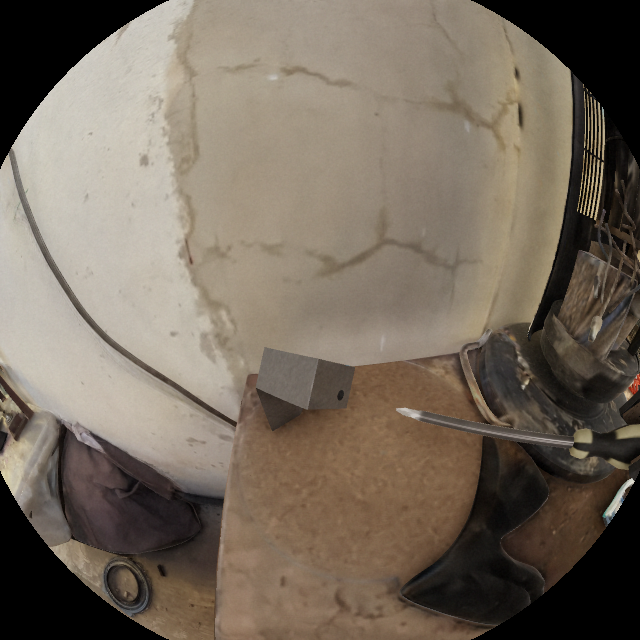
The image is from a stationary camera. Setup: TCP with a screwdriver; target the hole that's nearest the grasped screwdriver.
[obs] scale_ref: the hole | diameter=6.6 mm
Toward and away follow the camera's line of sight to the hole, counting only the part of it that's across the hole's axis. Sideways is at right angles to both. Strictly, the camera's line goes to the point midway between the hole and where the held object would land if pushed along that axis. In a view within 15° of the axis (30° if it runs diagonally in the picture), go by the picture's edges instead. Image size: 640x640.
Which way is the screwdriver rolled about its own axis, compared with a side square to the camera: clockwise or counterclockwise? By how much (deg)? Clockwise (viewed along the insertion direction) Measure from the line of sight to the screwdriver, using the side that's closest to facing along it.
Can't tell exactly from this view: probably between 31 degrees clockwise and 14 degrees counterclockwise. A closer look or another angle would help.
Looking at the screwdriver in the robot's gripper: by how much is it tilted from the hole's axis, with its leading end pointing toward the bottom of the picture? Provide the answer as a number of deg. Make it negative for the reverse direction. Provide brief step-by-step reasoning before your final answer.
Leading end at (396, 409)
50 mm back along its center line: (492, 431)
If it were straight, that would be at (493, 428)
The difference has a component of 2.6 px toward the bottom of the picture
At about 2.24 px/mm, that's 2.6 / 2.24 = 1.2 mm
Its back end leans asin(1.2 / 50) = 1° that way, so its leading end points toward the top of the picture
Answer: -1
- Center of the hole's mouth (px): (340, 395)
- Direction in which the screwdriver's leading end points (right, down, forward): [-0.75, -0.08, 0.66]
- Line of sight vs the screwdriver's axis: 71 degrees
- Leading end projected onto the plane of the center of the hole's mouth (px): (339, 394)
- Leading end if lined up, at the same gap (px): (397, 410)
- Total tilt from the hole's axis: 2 degrees
